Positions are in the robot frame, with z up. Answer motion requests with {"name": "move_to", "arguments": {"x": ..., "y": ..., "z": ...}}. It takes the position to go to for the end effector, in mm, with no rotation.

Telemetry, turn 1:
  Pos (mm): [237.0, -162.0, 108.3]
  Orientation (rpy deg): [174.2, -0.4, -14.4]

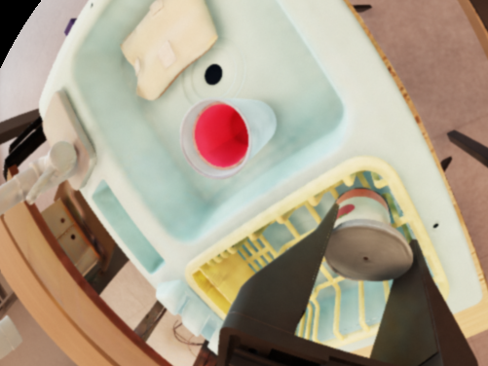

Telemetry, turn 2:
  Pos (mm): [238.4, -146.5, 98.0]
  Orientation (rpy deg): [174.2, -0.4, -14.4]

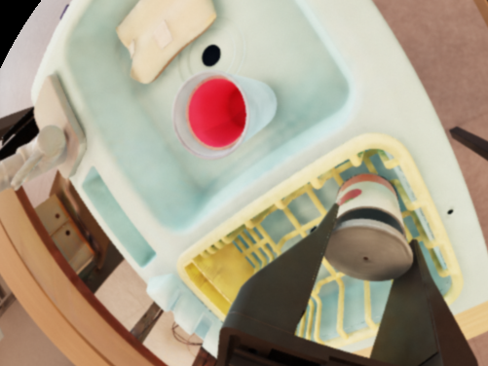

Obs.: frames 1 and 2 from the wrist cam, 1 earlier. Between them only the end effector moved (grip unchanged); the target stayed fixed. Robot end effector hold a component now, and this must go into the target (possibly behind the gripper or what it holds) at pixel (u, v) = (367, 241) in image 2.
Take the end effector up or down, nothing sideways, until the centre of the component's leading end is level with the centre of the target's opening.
{"name": "move_to", "arguments": {"x": 238.4, "y": -146.5, "z": 85.6}}

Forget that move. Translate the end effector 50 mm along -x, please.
{"name": "move_to", "arguments": {"x": 188.4, "y": -146.5, "z": 98.0}}

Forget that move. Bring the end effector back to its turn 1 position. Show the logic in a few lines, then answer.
Now at [238.4, -146.5, 98.0]
Move by [-1.4, -15.5, 10.3]
x: 238.4 - 1.4 = 237.0
y: -146.5 - 15.5 = -162.0
z: 98.0 + 10.3 = 108.3
Answer: {"name": "move_to", "arguments": {"x": 237.0, "y": -162.0, "z": 108.3}}
